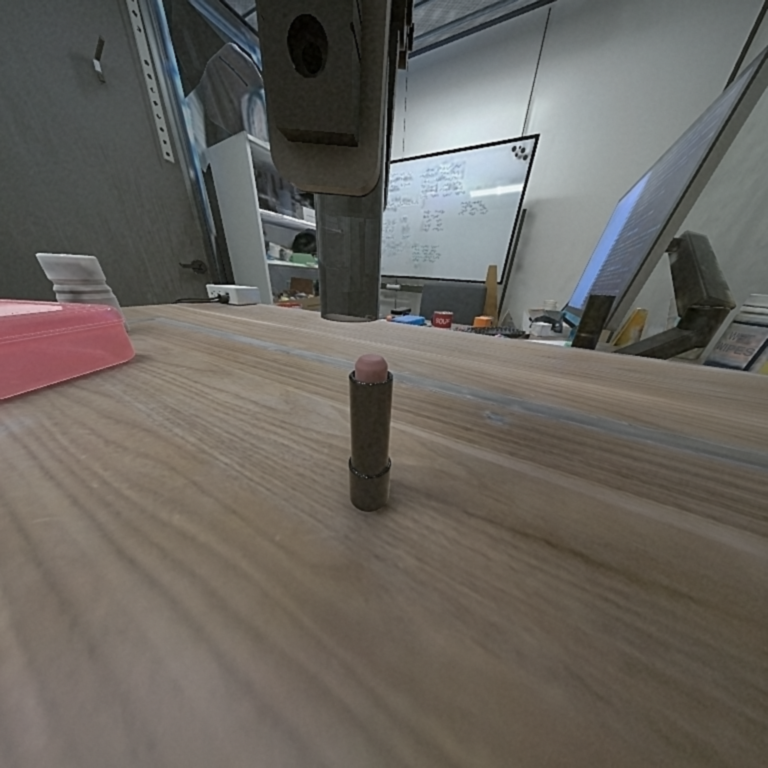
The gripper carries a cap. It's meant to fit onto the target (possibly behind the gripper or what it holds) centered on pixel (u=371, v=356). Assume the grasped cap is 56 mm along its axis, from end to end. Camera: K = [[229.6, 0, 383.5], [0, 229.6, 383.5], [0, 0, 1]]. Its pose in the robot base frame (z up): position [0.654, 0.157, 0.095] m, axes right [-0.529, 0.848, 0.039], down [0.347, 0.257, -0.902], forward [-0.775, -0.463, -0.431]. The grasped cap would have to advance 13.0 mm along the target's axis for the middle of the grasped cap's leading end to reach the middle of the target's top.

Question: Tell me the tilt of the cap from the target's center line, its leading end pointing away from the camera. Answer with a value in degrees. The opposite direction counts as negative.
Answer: 0

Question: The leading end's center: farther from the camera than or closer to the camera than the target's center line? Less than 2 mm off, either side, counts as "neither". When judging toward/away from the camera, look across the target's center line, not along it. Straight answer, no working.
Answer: neither

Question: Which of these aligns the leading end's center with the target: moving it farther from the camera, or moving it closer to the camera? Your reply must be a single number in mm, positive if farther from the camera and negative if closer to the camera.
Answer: -1

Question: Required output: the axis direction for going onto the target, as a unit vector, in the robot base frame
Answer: [0.00, 0.00, -1.00]

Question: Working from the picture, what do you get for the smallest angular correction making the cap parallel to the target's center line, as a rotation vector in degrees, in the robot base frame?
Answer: [0, 1, 0]

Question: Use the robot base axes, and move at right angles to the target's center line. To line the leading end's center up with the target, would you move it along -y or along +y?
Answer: +y

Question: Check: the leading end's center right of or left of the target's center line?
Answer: left

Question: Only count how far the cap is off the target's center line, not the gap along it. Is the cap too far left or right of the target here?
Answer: left

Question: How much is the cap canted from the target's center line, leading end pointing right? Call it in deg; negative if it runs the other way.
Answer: -1

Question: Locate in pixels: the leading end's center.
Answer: (350, 317)

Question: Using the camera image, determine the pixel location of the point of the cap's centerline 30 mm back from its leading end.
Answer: (349, 202)

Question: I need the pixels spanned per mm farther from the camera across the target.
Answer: 0.9

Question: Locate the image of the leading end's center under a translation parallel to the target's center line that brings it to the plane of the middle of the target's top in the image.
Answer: (351, 355)

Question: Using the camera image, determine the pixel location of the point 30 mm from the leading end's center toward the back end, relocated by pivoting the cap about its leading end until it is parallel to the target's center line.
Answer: (347, 202)
